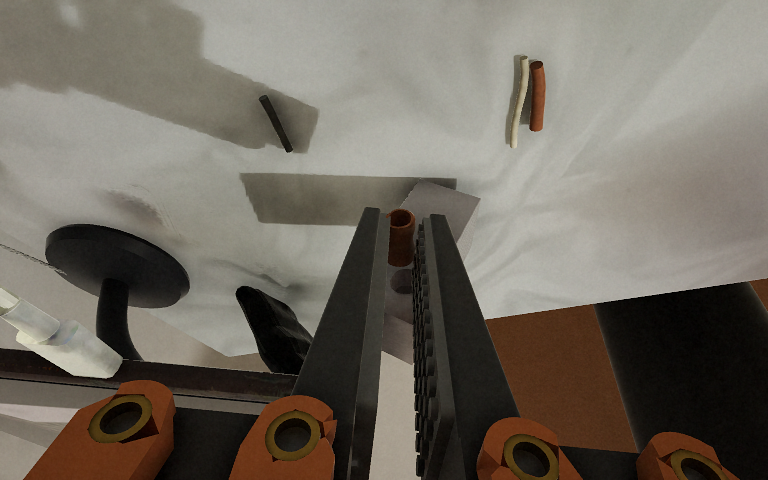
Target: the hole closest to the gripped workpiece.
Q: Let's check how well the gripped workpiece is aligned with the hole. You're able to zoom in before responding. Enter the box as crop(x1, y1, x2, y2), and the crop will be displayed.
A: crop(310, 200, 460, 350)
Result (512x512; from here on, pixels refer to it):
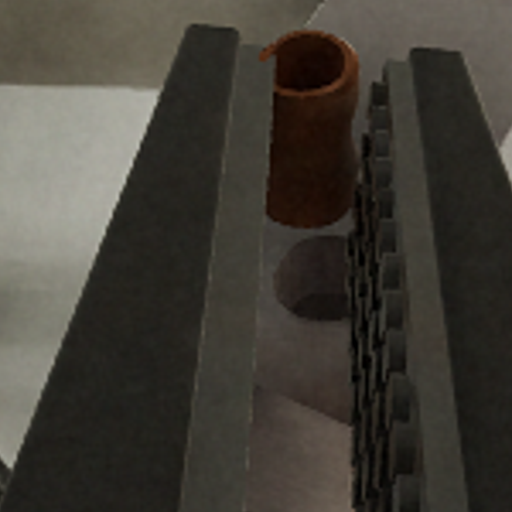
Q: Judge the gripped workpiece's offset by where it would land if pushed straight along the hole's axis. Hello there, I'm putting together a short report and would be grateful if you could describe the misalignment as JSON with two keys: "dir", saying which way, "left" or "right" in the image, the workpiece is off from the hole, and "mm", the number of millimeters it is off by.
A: {"dir": "left", "mm": 2}
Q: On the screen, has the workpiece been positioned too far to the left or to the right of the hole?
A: It has been positioned too far to the left.
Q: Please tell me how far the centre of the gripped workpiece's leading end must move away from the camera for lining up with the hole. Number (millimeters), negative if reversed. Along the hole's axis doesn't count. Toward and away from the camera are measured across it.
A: 2
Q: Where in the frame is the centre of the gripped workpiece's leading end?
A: [309, 198]
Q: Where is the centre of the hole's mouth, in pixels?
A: [328, 277]
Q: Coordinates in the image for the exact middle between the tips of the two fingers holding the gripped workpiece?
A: [311, 167]
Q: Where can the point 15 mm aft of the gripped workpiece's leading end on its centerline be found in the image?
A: [307, 83]
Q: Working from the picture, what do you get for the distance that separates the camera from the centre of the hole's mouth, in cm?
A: 13.1 cm
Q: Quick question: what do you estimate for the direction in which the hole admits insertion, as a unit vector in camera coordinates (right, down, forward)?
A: [0.05, 0.64, 0.77]
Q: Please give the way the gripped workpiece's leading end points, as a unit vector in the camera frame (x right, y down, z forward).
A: [0.04, 0.65, 0.76]
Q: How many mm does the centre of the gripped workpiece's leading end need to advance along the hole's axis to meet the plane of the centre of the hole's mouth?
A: 15 mm
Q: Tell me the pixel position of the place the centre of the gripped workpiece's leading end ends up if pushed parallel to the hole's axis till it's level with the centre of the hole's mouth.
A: [312, 293]
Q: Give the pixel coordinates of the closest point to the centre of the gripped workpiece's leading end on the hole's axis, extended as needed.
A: [328, 181]
